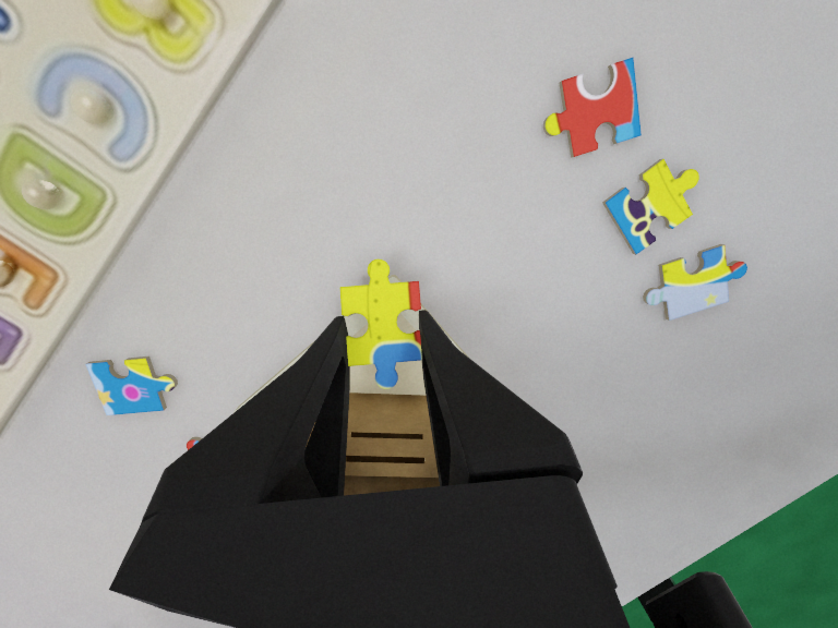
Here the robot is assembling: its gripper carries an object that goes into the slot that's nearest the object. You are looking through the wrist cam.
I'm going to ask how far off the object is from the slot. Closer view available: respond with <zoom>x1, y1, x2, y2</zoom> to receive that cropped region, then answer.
<zoom>170, 240, 470, 540</zoom>
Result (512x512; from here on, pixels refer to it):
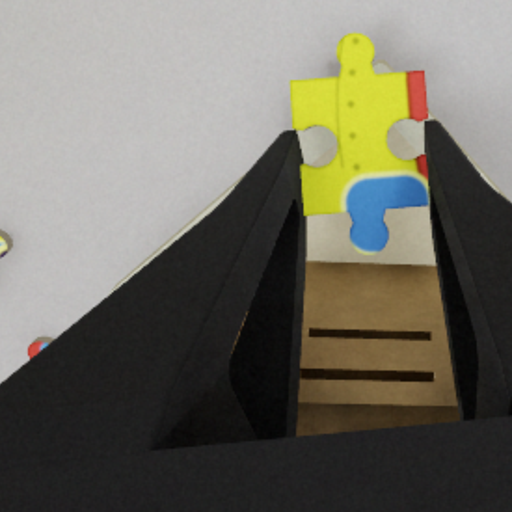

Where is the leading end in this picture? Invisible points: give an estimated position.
(370, 254)

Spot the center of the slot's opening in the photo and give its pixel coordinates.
(367, 375)

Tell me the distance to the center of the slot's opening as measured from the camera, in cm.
14.8 cm

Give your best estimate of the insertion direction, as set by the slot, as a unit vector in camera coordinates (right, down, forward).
[-0.06, 0.95, 0.30]

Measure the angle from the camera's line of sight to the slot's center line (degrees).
50°

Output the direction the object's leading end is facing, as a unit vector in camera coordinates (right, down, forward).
[0.08, 0.99, -0.07]

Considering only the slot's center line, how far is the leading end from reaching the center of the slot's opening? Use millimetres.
27.7 mm

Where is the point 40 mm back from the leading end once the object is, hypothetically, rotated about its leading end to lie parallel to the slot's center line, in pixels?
(378, 69)

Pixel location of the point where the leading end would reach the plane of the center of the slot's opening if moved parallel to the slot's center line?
(366, 363)

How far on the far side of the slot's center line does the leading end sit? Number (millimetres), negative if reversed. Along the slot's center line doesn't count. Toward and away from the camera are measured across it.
+3.8

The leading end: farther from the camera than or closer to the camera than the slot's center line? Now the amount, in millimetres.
farther, 3.8 mm

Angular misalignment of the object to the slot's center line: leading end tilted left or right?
right

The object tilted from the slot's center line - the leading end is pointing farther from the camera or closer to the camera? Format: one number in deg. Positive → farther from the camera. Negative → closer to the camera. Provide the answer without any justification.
-22

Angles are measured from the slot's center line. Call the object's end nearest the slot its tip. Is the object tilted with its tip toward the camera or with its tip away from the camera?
It's tilted 22° with its tip toward the camera.
